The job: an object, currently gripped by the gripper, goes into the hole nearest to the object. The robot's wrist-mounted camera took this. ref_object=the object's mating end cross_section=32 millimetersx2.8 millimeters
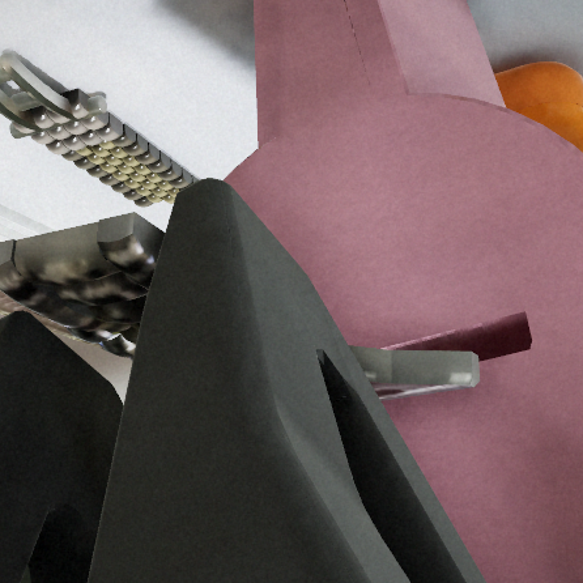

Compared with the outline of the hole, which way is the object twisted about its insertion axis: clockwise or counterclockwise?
It's twisted clockwise.
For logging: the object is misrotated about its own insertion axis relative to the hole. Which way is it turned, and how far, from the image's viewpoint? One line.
clockwise 6 degrees
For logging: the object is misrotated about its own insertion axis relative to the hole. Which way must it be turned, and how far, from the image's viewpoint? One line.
counterclockwise 6 degrees
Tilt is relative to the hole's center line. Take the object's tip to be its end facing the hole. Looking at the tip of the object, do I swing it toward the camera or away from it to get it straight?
Away
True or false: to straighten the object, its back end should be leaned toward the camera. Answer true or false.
true
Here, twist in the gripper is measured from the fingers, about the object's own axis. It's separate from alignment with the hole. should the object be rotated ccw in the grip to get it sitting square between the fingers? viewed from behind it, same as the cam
yes
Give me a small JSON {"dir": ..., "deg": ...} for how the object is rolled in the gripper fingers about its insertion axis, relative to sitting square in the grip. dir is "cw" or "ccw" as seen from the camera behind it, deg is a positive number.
{"dir": "cw", "deg": 19}
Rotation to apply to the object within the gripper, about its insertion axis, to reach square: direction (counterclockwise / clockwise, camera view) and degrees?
counterclockwise, 19°
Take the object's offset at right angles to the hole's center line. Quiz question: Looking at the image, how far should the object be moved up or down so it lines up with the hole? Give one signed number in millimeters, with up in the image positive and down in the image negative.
+3.9 mm
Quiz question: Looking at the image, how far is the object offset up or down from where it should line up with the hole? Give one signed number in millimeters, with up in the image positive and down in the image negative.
-3.9 mm
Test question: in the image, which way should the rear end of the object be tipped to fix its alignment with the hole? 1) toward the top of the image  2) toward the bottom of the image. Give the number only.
2
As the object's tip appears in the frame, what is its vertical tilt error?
Tip tilted down
